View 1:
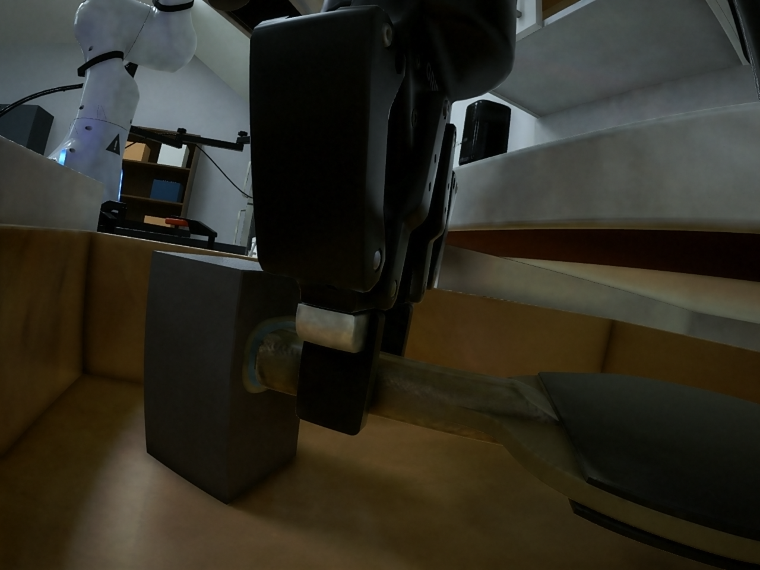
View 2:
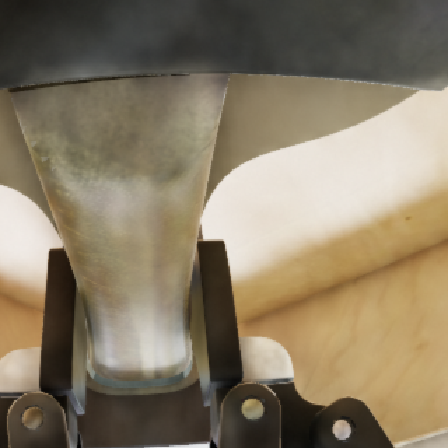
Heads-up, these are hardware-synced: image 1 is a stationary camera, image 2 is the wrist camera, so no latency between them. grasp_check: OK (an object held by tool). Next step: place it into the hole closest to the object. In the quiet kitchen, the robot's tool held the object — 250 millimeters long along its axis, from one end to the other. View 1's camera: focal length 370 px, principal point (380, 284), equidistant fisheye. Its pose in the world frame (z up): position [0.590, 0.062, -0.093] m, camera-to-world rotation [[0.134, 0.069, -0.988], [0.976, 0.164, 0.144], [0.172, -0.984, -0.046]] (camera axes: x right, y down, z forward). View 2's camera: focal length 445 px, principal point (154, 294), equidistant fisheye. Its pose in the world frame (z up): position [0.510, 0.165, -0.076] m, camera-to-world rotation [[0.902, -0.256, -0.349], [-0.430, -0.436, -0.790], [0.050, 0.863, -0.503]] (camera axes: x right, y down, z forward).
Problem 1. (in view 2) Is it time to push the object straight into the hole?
Yes. It's lined up and straight, so guide it straight in.
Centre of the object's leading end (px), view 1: (278, 354)
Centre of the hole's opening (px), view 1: (277, 352)
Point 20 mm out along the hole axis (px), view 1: (322, 366)
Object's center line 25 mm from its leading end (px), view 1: (337, 371)
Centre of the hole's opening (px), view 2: (138, 351)
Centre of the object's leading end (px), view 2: (138, 350)
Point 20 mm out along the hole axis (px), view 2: (137, 324)
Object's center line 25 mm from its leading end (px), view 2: (136, 314)
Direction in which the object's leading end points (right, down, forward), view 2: [-0.01, 0.50, 0.87]
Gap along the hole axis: 0.9 mm
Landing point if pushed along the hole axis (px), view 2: (138, 351)
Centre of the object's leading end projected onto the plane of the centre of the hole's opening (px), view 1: (276, 353)
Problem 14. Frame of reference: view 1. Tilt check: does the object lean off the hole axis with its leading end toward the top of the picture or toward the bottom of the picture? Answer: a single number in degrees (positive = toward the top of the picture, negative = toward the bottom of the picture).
-1
